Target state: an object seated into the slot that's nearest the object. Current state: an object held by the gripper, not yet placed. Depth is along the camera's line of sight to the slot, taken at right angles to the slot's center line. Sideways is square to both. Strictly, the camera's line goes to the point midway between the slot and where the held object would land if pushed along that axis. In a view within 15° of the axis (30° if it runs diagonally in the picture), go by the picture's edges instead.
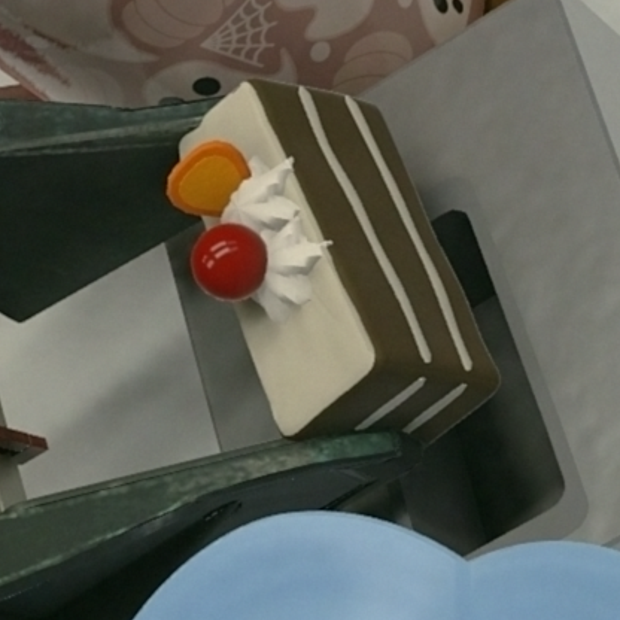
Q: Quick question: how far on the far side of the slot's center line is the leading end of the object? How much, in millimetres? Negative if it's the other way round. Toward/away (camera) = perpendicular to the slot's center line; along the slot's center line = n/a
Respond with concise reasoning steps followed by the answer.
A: Leading end at (399, 279), slot at (448, 384)
Gap along the axis ≈ 9.2 mm
Pushed straight in, it lands at (425, 298)
Its miss has a component of 68.8 px away from the camera
Scale that way ≈ 4.14 px/mm
Offset = 68.8 / 4.14 = 16.6 mm
Final answer: 16.6
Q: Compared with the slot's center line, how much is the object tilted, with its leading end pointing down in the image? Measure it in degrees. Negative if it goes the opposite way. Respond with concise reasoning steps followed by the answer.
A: Leading end at (399, 279)
50 mm back along its center line: (207, 239)
If it were straight, that would be at (245, 166)
The difference has a component of 82.0 px down in the image
At about 5.76 px/mm, that's 82.0 / 5.76 = 14.2 mm
Its tail end leans asin(14.2 / 50) = 16° that way, so its leading end points up in the image
Final answer: -16
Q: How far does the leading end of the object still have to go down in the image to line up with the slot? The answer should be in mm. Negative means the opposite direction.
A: 10.4
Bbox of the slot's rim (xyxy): [337, 197, 570, 578]
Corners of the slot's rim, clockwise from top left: (337, 278), (470, 197), (570, 497), (427, 578)
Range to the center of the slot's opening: 67.9 cm
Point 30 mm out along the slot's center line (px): (359, 322)
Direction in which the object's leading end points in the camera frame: [0.66, 0.12, 0.74]
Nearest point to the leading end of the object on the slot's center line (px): (422, 366)
